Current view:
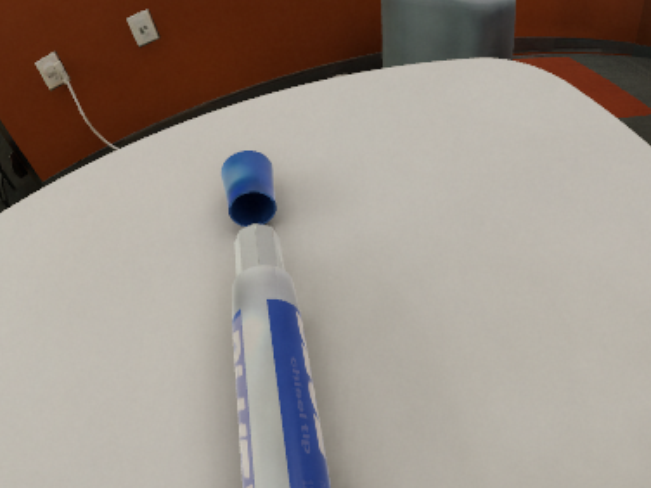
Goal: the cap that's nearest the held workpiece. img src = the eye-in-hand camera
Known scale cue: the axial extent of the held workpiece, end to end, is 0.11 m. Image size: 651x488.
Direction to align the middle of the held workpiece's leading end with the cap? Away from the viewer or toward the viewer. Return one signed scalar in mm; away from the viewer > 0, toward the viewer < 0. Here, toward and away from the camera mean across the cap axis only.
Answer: 4

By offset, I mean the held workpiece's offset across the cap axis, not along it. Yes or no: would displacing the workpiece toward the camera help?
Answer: No

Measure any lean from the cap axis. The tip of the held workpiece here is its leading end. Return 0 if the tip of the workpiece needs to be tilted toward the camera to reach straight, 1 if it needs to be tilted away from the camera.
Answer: 0

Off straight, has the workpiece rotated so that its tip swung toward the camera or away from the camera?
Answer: Away from the camera

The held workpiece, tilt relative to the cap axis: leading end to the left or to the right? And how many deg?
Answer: 1.0° right

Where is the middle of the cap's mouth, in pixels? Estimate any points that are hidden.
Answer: [252, 209]

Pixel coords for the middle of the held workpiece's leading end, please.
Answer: [256, 240]

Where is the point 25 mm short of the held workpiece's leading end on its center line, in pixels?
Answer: [264, 304]

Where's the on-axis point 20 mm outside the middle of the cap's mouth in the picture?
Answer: [258, 250]

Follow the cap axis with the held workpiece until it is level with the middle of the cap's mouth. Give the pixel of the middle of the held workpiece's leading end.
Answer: [251, 200]
